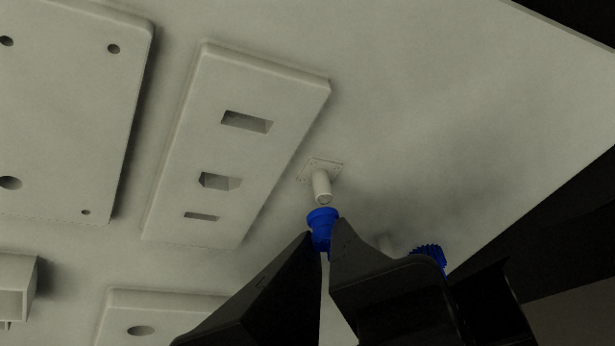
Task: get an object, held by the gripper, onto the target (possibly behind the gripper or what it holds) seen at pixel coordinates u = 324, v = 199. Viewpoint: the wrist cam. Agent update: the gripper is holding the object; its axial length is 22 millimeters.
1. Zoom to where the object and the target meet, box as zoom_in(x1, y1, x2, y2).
zoom_in(270, 170, 370, 270)
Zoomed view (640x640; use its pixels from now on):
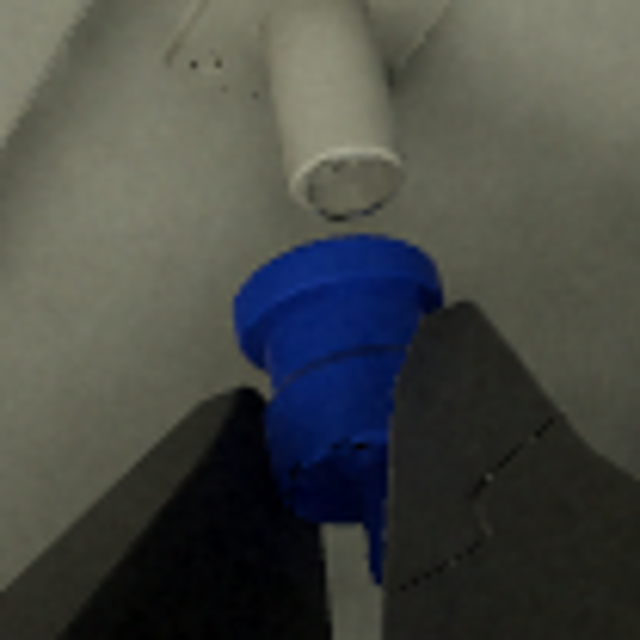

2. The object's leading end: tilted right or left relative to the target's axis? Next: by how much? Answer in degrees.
left, 2 degrees

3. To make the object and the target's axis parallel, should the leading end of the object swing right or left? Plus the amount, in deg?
right, 2 degrees

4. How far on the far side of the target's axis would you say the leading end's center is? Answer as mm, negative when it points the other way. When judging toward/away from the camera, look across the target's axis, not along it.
0.3

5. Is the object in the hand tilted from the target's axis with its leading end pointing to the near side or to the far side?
near side

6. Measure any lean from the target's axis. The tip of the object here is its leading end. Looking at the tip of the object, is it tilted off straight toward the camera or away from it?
Toward

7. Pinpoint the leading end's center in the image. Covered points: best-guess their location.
(333, 288)

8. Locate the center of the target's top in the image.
(348, 186)

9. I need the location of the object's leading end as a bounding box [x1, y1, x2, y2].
[229, 230, 436, 342]

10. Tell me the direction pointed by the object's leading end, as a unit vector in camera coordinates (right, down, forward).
[-0.18, -0.80, 0.57]

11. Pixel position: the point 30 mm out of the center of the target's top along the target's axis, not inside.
(423, 556)

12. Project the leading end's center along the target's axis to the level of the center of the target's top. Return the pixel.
(315, 195)

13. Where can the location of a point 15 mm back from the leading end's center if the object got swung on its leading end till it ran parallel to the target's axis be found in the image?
(369, 473)
